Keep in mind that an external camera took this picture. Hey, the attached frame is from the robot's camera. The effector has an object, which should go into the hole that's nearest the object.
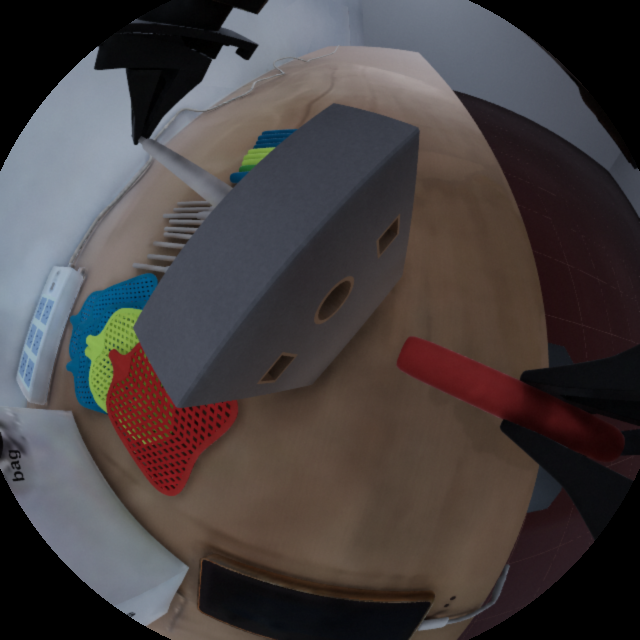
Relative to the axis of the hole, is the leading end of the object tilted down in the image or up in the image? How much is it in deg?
down, 15°
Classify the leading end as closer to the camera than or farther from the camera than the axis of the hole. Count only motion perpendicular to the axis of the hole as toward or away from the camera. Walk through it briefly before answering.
Leading end at x=402, y=351, hole at x=335, y=300
Gap along the axis ≈ 27.8 mm
Pushed straight in, it lands at x=341, y=301
Its miss has a component of 5.3 px farther from the camera
Scale that way ≈ 0.88 px/mm
Offset = 5.3 / 0.88 = 6.0 mm
Answer: farther
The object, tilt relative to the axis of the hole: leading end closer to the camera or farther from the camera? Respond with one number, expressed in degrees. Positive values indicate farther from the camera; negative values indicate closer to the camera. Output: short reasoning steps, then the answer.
If it were straight, the object would be seen about 91° from end-on
It's seen about 82° from end-on
Its tail end leans 91 - 82 = 9° closer to the camera, so its leading end points farther from the camera
Answer: 9
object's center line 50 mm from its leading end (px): x=530, y=408
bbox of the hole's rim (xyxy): [318, 280, 350, 320]
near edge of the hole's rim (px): x=328, y=295
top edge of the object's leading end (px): x=410, y=334
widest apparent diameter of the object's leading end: 36 px
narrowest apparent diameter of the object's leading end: 5 px
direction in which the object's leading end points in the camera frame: [-0.80, -0.36, 0.48]
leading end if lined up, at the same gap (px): x=400, y=354
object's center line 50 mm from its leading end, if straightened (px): x=501, y=436
